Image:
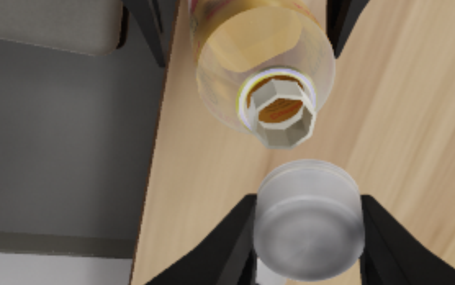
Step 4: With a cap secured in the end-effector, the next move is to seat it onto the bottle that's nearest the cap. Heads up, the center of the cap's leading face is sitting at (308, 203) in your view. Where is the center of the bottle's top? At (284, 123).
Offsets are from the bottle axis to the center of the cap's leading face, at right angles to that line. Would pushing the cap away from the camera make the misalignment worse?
Yes

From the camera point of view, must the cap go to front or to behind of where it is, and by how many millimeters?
To front, 5 mm

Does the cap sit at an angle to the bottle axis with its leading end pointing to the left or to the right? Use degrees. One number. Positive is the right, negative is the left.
+11

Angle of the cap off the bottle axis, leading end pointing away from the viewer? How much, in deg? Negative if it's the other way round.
+6

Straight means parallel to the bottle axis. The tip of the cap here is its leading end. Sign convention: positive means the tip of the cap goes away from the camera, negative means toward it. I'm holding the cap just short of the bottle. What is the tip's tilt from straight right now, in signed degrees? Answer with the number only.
6
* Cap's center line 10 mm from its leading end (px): (308, 227)
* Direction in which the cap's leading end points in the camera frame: [0.02, -0.46, 0.89]
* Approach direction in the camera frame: [-0.20, -0.48, 0.85]
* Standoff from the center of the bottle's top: 37 mm
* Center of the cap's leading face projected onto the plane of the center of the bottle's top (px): (285, 134)
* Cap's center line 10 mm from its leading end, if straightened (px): (316, 228)
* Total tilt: 13°
